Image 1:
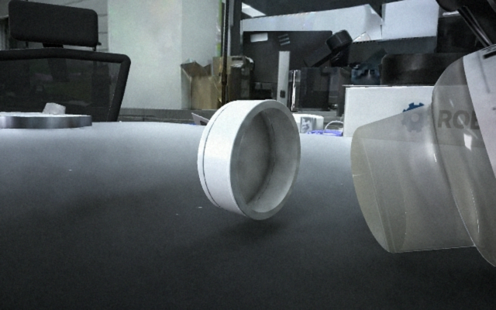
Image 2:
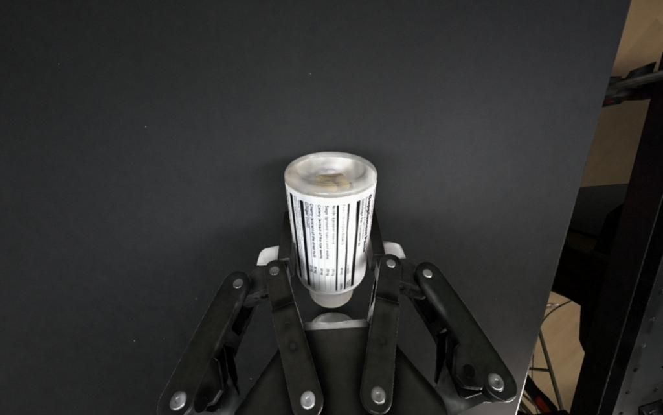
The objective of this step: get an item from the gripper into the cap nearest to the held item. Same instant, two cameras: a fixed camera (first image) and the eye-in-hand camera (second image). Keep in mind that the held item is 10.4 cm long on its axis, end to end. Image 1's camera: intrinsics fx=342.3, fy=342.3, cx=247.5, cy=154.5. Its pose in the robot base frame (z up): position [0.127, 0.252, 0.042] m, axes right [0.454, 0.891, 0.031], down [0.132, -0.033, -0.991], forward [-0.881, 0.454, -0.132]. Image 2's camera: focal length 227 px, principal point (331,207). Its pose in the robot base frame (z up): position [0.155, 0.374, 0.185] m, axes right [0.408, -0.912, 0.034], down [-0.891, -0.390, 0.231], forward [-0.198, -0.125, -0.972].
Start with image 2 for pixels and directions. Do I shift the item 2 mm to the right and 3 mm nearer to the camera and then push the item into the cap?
No. Swing the item's back end 21° further from the camera, pivoting on its leading end. Then make that move, and slide it straight in.
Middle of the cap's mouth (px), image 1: (270,160)
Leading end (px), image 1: (380,186)
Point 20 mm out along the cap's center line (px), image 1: (325,168)
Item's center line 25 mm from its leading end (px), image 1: (488,164)
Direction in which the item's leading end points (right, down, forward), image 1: [-0.74, 0.26, 0.61]
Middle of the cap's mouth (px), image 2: (333,328)
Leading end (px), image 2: (331,287)
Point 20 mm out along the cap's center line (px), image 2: (333,307)
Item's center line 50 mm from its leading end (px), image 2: (331,241)
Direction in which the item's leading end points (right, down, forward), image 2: [0.00, 0.82, 0.57]
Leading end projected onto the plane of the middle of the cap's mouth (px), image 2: (331,325)
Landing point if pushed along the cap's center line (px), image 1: (272,169)

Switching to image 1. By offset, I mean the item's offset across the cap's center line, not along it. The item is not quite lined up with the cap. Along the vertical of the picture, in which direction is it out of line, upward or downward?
Downward

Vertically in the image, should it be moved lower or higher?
Higher
